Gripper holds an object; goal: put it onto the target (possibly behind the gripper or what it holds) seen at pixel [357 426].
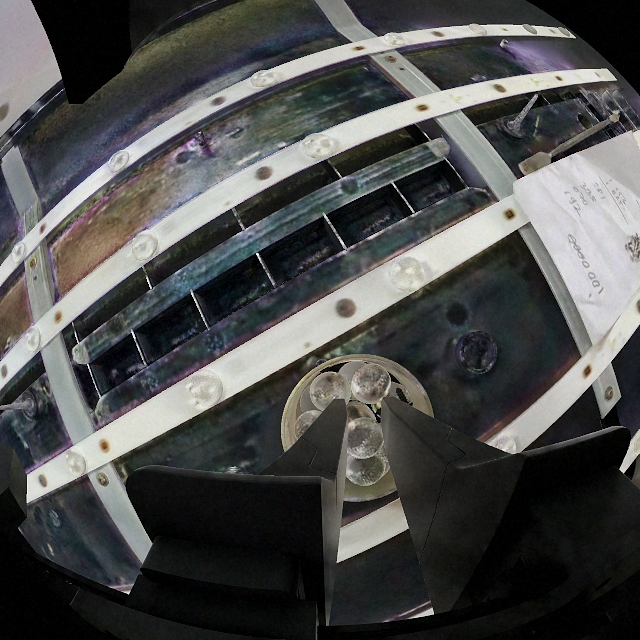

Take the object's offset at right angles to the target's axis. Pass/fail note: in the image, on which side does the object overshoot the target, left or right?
Right
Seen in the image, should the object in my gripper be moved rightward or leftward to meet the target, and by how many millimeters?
Leftward, 1.7 mm
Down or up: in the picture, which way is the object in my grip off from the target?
down
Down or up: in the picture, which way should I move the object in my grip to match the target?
up
